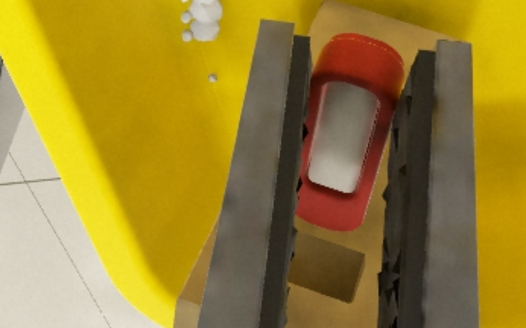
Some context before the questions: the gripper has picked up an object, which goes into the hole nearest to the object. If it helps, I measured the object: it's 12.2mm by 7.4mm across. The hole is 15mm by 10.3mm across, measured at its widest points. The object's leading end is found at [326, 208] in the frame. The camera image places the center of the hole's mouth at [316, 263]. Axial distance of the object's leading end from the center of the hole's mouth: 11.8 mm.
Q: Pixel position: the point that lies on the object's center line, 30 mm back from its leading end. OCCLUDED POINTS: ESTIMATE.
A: [353, 95]
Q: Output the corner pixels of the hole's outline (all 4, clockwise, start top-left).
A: [282, 225], [368, 255], [352, 304], [262, 272]
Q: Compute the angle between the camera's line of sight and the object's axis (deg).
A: 31°
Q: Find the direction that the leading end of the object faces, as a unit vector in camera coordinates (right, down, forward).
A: [-0.10, 0.64, 0.76]
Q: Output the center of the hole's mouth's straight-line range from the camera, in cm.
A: 17.8 cm
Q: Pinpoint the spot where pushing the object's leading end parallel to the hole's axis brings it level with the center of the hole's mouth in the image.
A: [315, 254]
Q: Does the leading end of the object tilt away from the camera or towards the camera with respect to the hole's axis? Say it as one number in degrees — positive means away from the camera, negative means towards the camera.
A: 9
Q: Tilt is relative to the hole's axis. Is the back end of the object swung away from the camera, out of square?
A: No
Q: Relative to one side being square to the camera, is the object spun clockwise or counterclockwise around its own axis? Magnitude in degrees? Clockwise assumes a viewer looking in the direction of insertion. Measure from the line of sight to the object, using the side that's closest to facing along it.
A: clockwise, 4°
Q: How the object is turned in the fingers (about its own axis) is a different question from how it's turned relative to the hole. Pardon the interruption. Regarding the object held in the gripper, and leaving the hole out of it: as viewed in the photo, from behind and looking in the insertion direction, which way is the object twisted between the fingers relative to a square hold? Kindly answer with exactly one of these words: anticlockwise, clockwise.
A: clockwise
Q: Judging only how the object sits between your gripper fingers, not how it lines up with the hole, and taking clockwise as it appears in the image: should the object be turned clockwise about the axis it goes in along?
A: No
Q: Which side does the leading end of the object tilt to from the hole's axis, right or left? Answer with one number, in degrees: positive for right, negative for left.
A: 0
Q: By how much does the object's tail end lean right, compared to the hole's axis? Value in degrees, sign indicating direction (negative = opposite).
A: 0
